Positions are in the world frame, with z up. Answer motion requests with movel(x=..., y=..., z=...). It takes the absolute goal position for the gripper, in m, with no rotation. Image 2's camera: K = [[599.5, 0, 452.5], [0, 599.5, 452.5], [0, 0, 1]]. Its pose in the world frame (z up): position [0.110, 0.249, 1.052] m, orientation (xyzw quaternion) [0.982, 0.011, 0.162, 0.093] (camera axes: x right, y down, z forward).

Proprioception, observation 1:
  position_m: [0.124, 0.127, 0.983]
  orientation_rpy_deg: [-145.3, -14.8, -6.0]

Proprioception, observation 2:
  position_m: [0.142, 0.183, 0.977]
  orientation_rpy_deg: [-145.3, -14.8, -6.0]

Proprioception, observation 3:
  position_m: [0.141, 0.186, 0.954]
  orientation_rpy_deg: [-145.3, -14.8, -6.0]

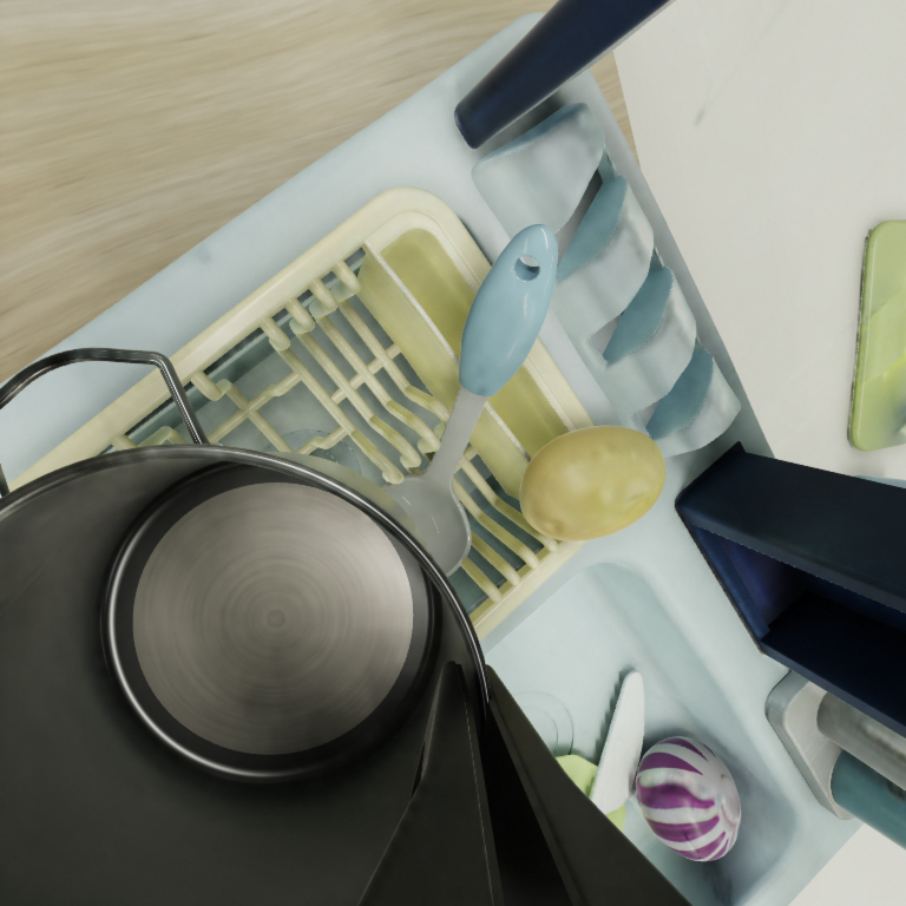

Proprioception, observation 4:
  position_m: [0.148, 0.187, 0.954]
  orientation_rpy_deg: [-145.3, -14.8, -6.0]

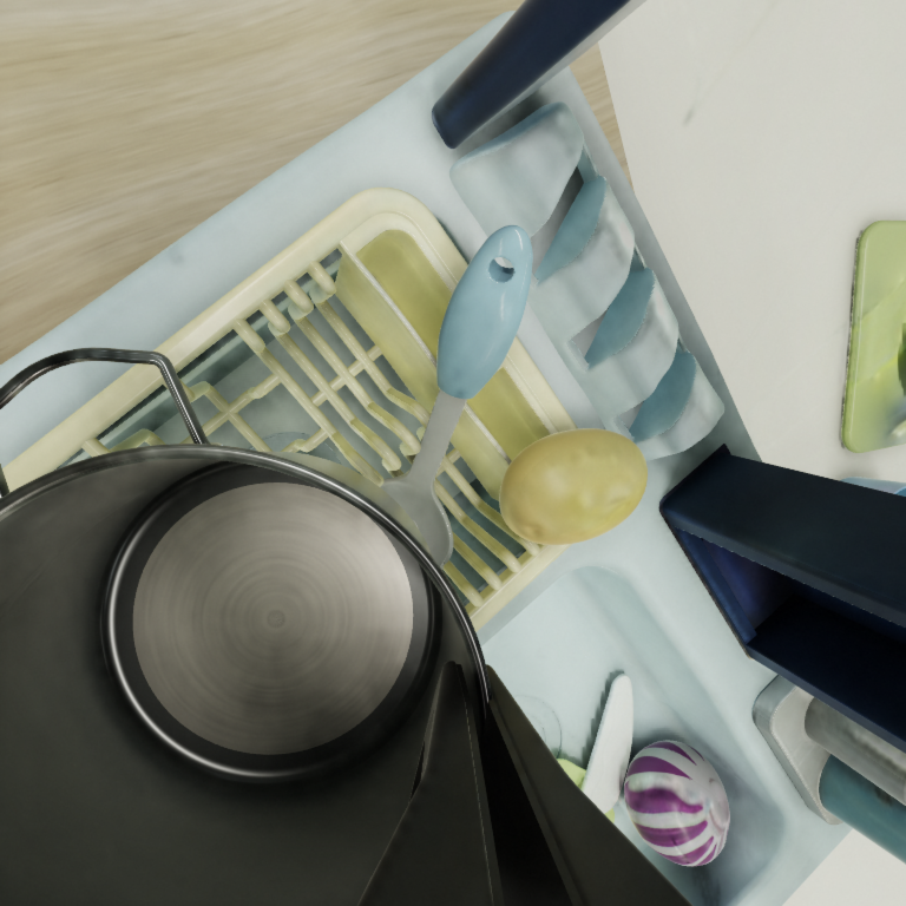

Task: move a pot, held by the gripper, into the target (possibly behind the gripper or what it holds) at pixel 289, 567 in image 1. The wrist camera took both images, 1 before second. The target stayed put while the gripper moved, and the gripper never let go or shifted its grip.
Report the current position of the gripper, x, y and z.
[0.148, 0.187, 0.954]
